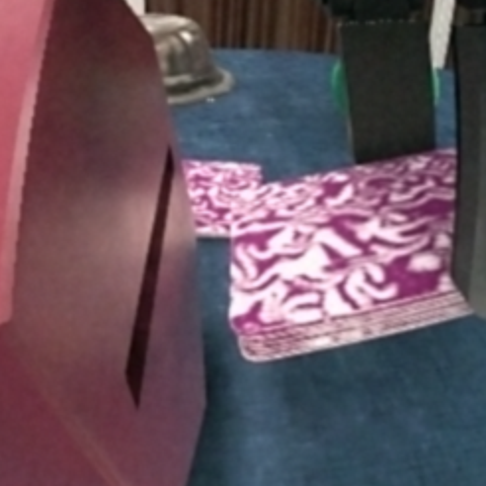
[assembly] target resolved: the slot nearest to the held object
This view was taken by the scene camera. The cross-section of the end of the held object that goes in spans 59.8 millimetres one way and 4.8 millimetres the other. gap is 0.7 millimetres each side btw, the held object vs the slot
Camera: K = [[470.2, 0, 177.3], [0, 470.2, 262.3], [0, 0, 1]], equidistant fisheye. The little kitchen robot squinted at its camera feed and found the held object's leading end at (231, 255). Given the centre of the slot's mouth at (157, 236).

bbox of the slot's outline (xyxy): [125, 143, 174, 410]
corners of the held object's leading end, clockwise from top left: (228, 194), (232, 210), (235, 358), (228, 335)
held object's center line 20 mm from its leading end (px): (330, 234)
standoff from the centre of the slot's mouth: 10.1 mm
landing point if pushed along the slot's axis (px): (181, 261)
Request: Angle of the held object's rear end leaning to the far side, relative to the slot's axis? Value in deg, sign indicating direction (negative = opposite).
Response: -2
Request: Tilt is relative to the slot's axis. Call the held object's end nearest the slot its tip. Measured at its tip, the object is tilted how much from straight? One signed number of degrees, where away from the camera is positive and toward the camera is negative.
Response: +2°
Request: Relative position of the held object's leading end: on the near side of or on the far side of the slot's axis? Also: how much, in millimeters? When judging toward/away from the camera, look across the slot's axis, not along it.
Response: 19.2 mm to the far side
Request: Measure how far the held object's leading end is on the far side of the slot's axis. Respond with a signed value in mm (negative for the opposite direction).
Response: +19.2
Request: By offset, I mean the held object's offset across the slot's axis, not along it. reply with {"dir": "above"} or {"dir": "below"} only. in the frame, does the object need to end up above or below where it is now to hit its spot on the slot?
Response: {"dir": "above"}
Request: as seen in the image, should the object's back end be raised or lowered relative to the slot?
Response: it should be lowered.
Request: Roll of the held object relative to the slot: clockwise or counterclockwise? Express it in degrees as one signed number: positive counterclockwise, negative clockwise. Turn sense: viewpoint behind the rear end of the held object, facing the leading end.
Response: -10
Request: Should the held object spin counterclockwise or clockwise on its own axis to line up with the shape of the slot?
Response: counterclockwise
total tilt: 5°
